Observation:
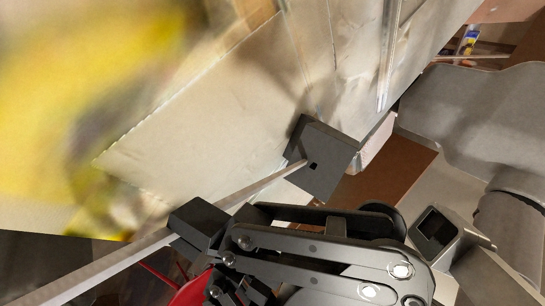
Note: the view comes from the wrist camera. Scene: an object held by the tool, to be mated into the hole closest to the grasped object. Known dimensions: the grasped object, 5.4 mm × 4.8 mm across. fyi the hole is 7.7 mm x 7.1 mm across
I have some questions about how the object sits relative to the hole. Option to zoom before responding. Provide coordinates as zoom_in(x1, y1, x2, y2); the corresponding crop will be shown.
zoom_in(260, 110, 360, 210)
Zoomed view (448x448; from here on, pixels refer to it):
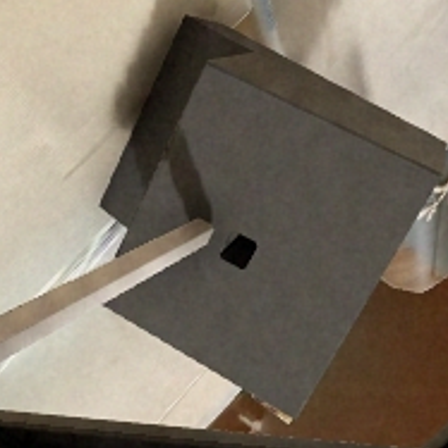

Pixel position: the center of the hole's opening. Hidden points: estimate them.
(238, 250)

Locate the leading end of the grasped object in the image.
(201, 231)

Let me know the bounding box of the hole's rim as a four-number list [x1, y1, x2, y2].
[217, 229, 259, 271]

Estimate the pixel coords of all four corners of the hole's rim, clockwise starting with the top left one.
(231, 229), (259, 243), (244, 271), (217, 256)

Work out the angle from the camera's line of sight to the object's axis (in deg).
23°

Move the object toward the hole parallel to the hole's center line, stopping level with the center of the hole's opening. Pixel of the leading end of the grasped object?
(204, 228)

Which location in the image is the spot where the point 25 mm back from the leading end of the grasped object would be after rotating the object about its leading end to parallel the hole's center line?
(169, 257)

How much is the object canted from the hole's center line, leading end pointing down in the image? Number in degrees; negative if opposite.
1

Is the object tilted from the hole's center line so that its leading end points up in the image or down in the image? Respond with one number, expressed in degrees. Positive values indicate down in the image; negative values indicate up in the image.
1

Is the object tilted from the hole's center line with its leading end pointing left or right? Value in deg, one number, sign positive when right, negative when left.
5

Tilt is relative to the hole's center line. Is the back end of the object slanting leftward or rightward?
It slants leftward.

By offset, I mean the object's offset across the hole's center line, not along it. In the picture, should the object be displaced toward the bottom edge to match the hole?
Yes

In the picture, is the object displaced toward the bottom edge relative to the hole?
No

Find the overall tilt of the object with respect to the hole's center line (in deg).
5°
